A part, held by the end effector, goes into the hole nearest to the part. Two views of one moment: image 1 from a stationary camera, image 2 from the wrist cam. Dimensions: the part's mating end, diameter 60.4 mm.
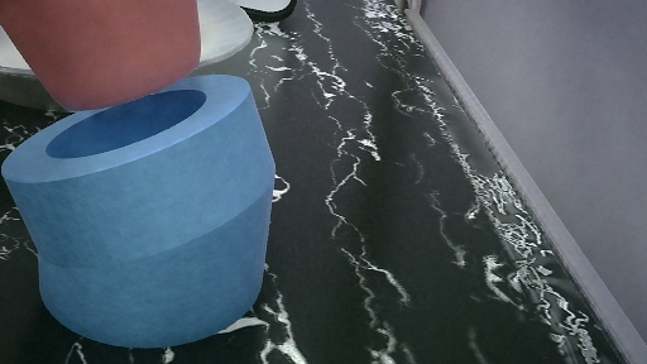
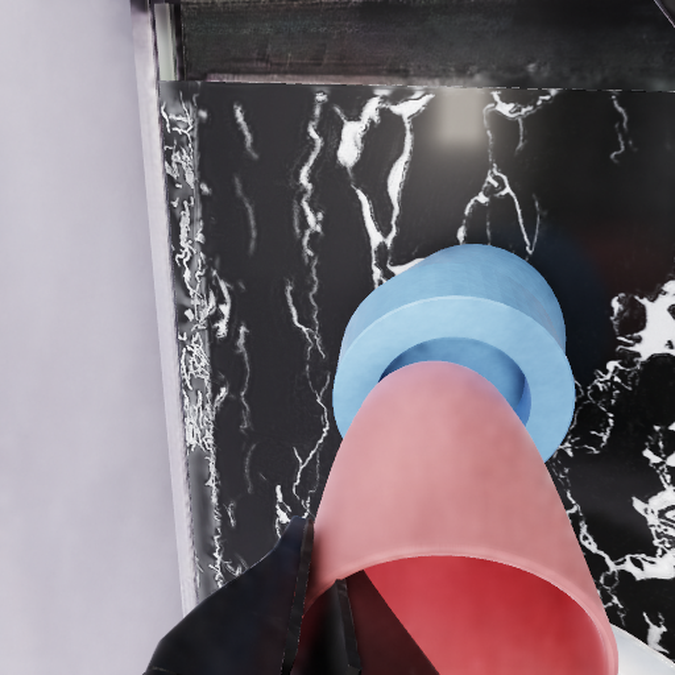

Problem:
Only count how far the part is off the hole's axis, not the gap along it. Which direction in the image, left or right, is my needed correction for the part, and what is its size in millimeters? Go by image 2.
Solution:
Right, 7.1 mm
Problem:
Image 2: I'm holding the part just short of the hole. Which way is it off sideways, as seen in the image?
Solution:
Left.
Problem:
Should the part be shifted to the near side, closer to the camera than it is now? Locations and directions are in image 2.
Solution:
No
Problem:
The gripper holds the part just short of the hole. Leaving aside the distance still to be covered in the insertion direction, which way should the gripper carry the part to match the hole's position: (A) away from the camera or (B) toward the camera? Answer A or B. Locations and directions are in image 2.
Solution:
A
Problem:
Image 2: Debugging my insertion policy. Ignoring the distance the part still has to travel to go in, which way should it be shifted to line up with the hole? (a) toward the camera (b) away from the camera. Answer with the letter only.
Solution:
b
